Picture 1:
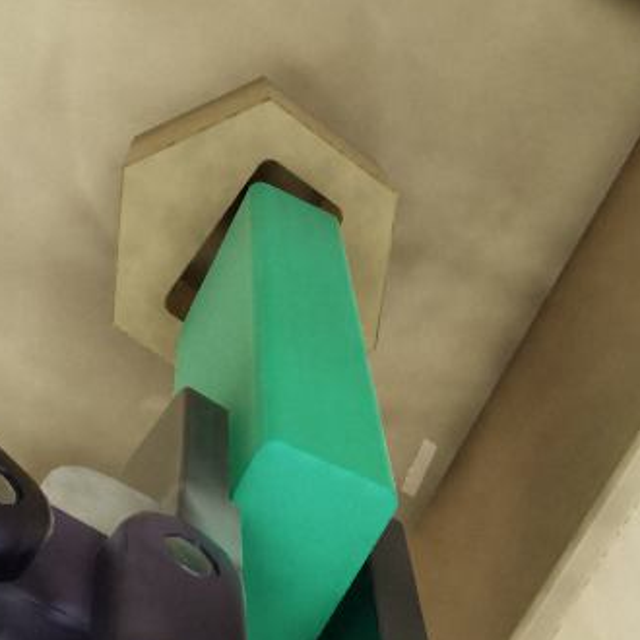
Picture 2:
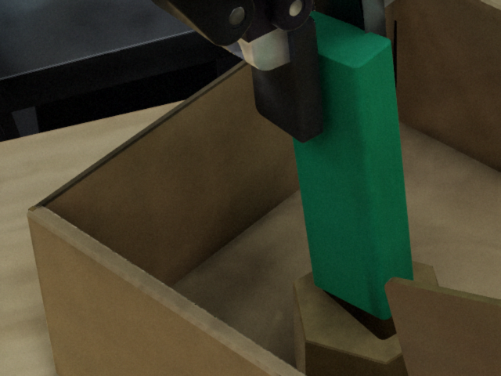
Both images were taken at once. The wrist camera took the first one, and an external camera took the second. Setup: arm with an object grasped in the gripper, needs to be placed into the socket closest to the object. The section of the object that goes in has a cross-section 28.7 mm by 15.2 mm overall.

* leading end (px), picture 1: [257, 280]
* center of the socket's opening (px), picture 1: [252, 260]
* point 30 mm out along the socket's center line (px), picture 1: [256, 307]
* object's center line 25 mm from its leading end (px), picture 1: [260, 340]
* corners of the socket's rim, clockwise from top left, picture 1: [267, 153], [348, 214], [238, 361], [158, 305]
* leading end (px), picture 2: [364, 288]
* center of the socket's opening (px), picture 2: [370, 301]
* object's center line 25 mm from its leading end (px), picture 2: [356, 225]
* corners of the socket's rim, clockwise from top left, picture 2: [319, 286], [359, 263], [423, 317], [382, 341]
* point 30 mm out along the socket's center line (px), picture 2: [371, 228]
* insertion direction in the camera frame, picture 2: [0.04, 0.75, 0.66]
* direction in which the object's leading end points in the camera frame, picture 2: [0.14, 0.77, 0.62]
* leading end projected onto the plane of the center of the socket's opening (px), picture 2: [363, 302]
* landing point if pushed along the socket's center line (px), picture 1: [256, 272]
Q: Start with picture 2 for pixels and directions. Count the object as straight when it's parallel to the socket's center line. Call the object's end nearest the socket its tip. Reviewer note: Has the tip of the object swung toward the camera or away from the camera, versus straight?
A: The tip has swung 2° toward the camera.
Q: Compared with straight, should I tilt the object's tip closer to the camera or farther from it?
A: Farther from the camera.
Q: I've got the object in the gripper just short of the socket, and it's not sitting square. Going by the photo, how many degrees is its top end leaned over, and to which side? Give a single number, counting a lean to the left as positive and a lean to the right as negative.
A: 6°
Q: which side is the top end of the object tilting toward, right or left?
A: left
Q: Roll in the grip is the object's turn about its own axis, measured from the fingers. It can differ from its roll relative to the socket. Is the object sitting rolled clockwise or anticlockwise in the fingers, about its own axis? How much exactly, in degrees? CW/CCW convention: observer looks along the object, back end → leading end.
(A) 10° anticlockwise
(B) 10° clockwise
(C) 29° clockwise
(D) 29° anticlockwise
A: A
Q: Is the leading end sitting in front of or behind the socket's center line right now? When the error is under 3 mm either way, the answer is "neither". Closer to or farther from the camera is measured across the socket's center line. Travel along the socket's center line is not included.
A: neither
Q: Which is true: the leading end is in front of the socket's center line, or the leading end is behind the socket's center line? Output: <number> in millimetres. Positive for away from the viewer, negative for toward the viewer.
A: 0
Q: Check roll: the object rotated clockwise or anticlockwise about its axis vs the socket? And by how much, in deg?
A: anticlockwise, 10°
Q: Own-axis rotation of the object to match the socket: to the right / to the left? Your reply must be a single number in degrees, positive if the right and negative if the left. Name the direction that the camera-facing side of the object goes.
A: -10
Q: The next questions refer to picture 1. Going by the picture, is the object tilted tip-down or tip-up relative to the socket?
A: tip-up
